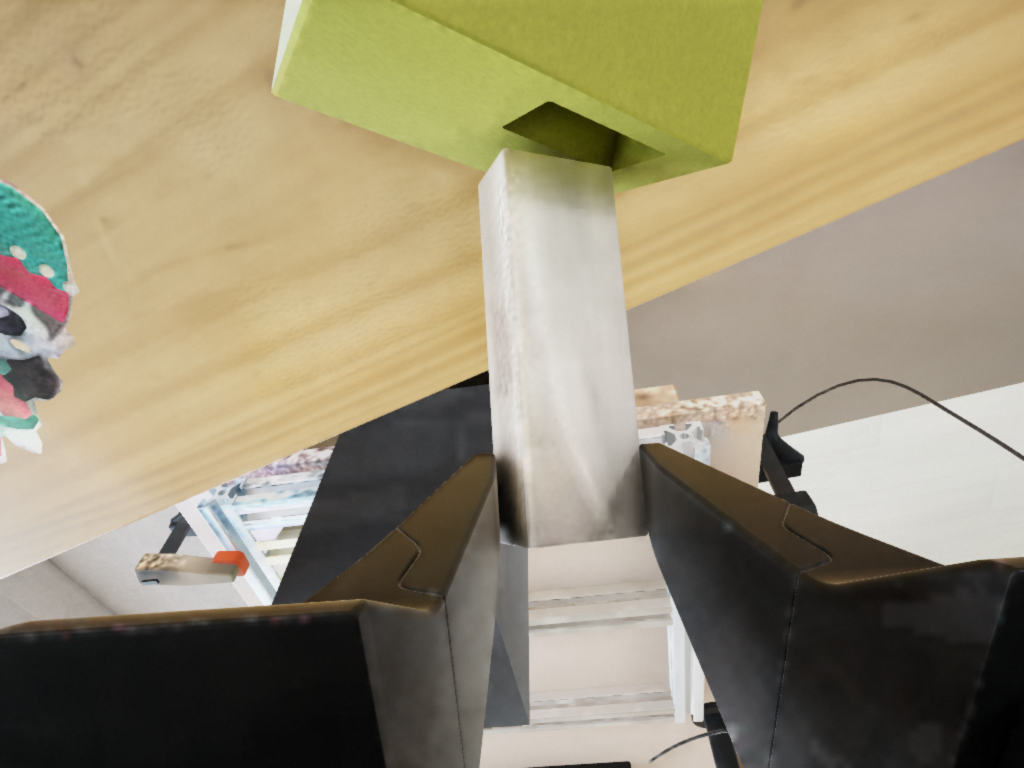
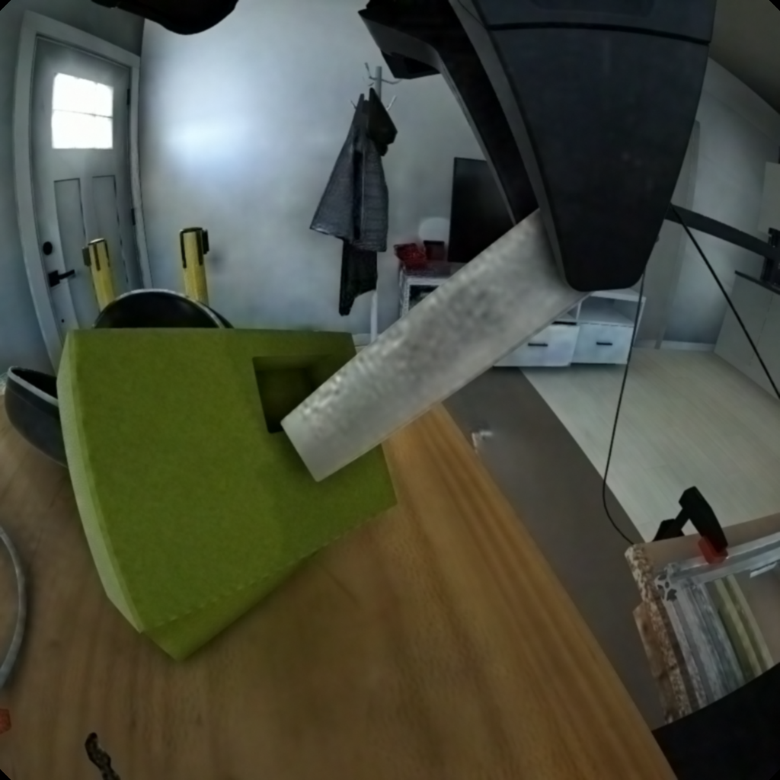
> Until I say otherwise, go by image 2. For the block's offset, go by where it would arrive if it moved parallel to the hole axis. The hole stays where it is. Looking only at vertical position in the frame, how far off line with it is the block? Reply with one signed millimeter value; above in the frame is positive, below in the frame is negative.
-12 mm
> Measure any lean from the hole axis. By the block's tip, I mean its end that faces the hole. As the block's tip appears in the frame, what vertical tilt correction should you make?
Tip tilted up
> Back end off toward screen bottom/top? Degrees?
Toward screen top, 16°
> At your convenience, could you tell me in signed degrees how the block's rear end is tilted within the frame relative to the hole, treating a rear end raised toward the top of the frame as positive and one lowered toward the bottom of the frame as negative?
+16°
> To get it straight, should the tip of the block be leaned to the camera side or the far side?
Lean it 8° to the far side.
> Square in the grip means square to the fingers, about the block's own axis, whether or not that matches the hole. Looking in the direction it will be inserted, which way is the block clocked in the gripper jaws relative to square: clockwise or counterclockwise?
Clockwise
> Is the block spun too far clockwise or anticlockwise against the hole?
anticlockwise
